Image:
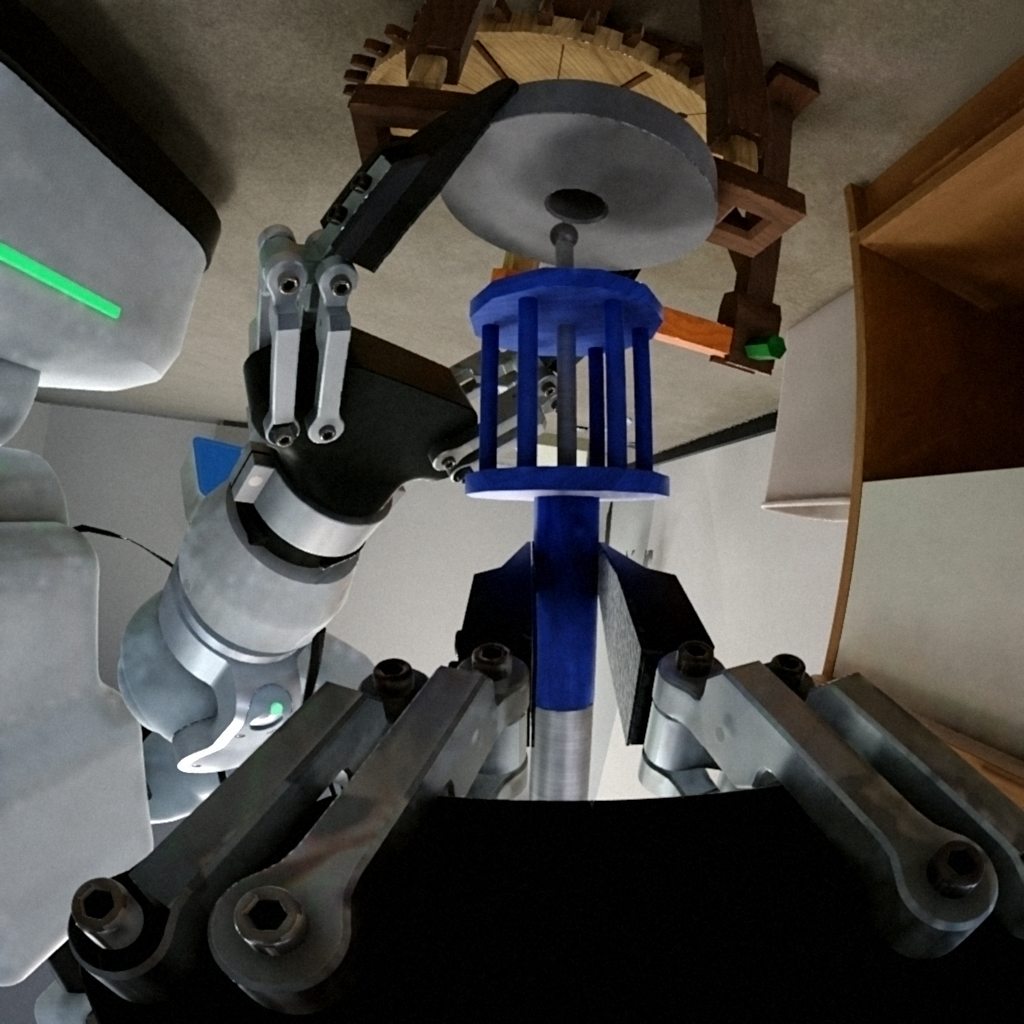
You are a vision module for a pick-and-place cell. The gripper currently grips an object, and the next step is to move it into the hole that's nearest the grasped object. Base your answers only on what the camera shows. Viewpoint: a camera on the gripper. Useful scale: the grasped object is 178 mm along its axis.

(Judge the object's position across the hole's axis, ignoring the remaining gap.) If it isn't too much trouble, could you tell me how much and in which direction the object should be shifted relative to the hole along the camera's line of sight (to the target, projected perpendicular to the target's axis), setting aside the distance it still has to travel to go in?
1.9 mm away from the camera

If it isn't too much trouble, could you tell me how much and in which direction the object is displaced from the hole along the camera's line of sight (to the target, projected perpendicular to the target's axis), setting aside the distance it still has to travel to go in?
1.9 mm toward the camera

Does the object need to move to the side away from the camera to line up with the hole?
Yes

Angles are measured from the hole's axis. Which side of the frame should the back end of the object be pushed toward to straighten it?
Left

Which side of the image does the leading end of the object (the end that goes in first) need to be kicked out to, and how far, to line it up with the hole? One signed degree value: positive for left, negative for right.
-8°

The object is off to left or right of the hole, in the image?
Left
